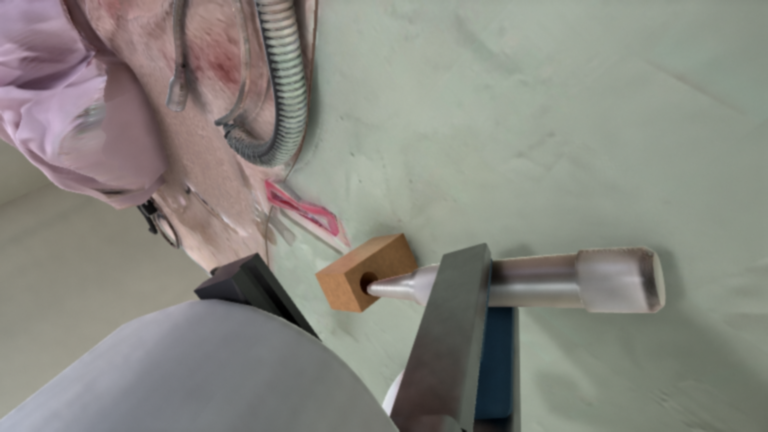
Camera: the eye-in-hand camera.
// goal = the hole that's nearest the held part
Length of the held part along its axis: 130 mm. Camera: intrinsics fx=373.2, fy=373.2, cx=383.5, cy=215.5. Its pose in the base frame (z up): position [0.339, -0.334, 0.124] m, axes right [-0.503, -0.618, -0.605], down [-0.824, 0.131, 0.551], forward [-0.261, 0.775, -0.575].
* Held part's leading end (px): x=370, y=289
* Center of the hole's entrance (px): x=369, y=283
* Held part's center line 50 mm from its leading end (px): x=445, y=286
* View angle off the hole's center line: 36.0 degrees
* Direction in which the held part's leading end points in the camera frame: [-0.71, 0.16, 0.69]
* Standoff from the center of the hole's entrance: 1.2 mm
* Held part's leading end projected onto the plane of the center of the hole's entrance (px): x=368, y=289
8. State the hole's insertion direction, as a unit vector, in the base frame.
[0.00, 1.00, 0.00]
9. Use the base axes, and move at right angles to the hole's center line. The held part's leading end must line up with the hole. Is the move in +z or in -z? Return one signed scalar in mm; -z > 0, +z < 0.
2.4
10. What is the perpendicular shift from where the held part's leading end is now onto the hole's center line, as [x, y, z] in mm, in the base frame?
[2.0, 0.0, -2.4]
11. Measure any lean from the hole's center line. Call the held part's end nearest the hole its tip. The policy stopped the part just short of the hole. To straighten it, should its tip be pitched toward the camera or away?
Its tip should be pitched away from the camera.
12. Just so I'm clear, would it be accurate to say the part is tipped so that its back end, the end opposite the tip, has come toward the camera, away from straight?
No
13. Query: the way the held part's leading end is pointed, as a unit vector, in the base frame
[0.05, 0.99, 0.12]
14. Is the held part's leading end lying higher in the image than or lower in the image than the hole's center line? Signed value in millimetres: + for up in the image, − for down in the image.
-3.0
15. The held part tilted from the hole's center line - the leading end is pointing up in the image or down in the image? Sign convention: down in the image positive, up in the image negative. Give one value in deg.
2.6
